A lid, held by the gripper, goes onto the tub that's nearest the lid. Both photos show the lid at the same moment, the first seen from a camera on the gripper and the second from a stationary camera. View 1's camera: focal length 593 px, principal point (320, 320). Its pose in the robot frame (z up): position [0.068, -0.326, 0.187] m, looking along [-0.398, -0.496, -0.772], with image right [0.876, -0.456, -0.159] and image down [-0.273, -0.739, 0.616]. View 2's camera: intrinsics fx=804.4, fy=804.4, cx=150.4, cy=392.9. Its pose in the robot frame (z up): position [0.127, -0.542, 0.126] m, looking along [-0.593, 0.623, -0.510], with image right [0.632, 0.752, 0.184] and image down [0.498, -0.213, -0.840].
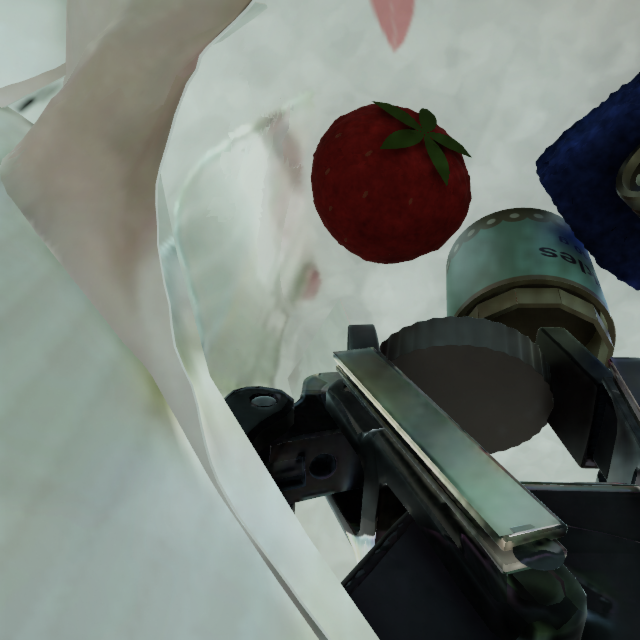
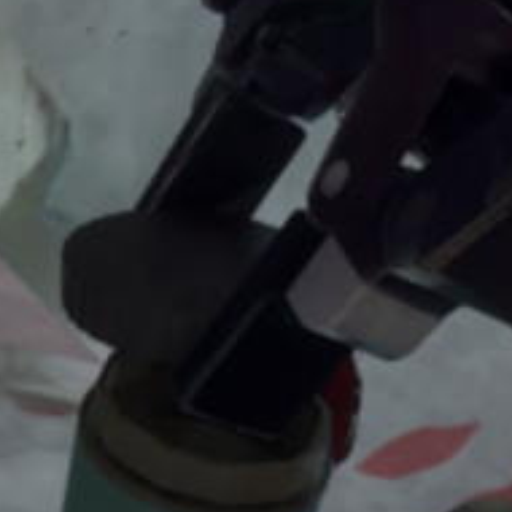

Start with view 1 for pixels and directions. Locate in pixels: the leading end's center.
(456, 377)

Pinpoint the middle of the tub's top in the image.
(531, 363)

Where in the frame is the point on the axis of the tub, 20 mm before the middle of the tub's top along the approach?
(540, 415)

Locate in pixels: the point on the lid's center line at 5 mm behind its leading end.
(456, 392)

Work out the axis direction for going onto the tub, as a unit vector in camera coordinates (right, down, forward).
[0.16, -0.62, 0.77]

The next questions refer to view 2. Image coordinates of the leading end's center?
(188, 301)

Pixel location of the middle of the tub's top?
(215, 395)

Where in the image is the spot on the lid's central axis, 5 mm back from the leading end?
(190, 277)

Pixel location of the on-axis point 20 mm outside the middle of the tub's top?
(243, 292)

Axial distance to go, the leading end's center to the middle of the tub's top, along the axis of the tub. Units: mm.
7.9 mm

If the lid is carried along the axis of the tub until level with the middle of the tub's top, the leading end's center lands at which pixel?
(180, 337)

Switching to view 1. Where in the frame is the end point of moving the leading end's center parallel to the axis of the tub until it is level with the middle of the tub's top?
(456, 358)

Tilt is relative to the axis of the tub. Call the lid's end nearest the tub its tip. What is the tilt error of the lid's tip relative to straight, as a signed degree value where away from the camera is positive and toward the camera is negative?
-7°

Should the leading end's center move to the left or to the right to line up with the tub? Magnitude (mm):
20.5 mm right

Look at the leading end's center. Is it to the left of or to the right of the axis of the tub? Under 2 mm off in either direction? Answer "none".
left

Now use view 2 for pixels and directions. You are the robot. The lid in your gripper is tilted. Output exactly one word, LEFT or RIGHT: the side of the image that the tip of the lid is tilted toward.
RIGHT
